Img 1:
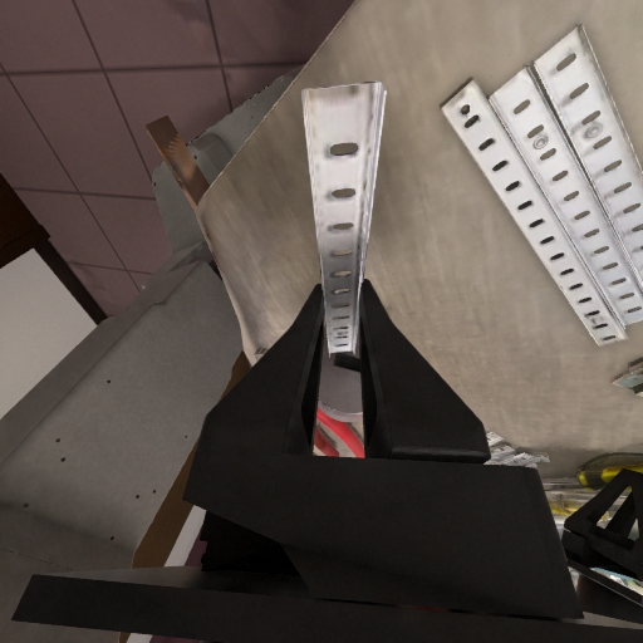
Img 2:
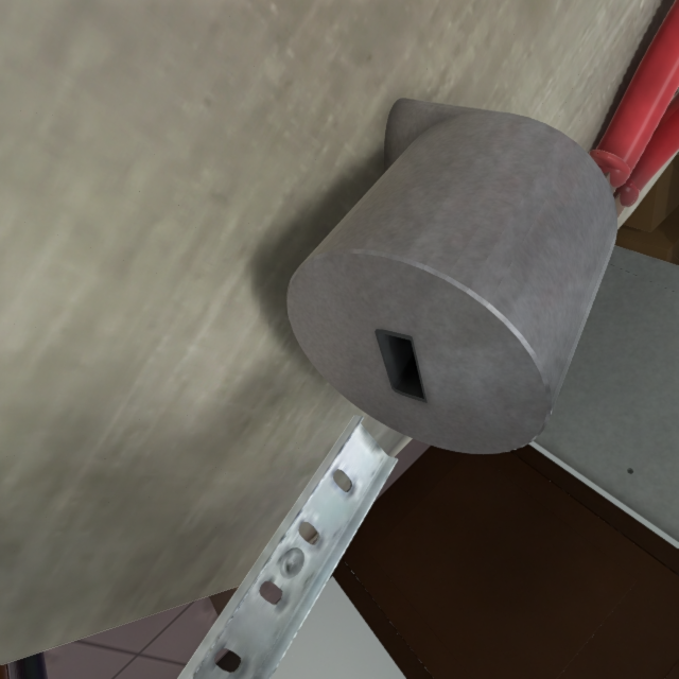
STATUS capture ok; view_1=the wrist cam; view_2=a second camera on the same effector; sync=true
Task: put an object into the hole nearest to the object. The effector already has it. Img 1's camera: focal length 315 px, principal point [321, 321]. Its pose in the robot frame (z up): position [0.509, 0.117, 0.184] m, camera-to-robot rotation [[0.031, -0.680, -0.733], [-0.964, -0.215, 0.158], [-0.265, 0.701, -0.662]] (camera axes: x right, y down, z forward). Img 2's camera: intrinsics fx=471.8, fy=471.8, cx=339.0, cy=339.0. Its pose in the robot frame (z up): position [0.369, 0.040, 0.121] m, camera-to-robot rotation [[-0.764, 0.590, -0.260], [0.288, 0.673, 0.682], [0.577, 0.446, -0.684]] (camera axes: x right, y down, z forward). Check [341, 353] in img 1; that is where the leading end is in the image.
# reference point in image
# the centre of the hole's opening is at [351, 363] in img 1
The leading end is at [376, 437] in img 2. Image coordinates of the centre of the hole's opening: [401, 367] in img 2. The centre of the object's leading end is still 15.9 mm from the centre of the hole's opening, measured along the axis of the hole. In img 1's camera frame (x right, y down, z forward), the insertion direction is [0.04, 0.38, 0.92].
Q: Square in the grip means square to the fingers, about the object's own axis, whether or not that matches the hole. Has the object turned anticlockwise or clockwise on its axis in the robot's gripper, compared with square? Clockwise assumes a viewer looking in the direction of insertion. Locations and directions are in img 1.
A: anticlockwise

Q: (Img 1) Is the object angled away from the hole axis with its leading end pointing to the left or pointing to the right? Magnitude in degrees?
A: right, 1 deg

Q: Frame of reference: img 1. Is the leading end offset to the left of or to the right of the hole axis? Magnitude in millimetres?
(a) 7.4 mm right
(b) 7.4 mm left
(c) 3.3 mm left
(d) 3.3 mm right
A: b

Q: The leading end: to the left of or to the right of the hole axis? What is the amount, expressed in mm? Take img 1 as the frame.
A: left, 7.4 mm

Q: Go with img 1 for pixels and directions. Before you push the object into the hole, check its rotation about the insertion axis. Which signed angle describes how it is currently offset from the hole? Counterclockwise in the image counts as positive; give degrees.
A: +21°

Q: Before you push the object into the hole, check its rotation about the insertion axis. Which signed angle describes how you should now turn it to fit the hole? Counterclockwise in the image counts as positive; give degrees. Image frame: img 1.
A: -21°

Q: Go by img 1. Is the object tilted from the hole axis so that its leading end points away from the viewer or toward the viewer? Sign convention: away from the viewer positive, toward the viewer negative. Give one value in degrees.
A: -2

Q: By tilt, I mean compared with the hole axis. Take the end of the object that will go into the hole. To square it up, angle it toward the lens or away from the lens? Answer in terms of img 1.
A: Away from the lens
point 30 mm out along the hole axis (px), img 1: [354, 350]
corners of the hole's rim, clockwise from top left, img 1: [338, 353], [368, 361], [365, 373], [335, 365]
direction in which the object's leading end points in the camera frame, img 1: [0.06, 0.42, 0.91]
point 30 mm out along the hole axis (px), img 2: [335, 472]
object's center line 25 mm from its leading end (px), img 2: [315, 534]
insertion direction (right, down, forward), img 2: [0.52, -0.69, 0.50]
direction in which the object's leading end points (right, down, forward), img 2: [0.54, -0.70, 0.47]
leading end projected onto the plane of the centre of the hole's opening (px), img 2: [406, 386]
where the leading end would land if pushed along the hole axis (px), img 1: [341, 360]

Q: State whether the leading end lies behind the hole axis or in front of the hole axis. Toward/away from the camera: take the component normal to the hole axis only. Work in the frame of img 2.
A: behind
